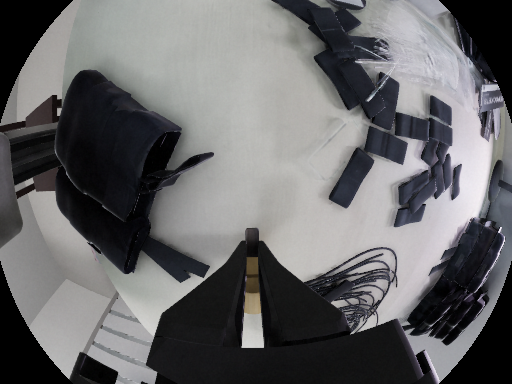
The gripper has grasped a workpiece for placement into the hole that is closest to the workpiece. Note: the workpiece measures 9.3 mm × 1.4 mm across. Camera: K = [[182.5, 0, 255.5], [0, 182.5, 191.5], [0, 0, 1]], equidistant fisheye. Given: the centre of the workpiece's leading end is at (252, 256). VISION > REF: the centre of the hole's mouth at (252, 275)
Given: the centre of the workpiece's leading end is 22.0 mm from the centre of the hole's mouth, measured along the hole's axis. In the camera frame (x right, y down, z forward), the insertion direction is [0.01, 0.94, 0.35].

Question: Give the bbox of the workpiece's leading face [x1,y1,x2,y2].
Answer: [245, 256, 259, 257]
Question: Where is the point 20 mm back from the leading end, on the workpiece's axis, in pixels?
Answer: (251, 228)
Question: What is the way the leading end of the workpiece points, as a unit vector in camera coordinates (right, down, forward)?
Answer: [0.01, 0.99, 0.14]
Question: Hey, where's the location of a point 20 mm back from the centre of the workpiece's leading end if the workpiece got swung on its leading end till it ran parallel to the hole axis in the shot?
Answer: (251, 231)
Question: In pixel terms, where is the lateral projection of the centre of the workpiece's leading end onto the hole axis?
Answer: (252, 253)
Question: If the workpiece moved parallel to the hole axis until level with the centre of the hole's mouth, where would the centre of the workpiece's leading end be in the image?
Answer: (252, 278)
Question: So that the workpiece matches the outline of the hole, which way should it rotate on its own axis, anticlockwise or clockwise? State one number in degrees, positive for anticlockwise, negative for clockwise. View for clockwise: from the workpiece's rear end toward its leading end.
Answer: 3
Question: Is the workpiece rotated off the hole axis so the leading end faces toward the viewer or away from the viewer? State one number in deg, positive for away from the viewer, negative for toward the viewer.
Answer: -12
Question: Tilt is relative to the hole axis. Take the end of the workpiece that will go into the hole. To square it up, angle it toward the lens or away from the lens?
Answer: Away from the lens
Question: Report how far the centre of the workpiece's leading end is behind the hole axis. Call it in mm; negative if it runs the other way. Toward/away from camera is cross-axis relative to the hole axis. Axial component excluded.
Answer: -3
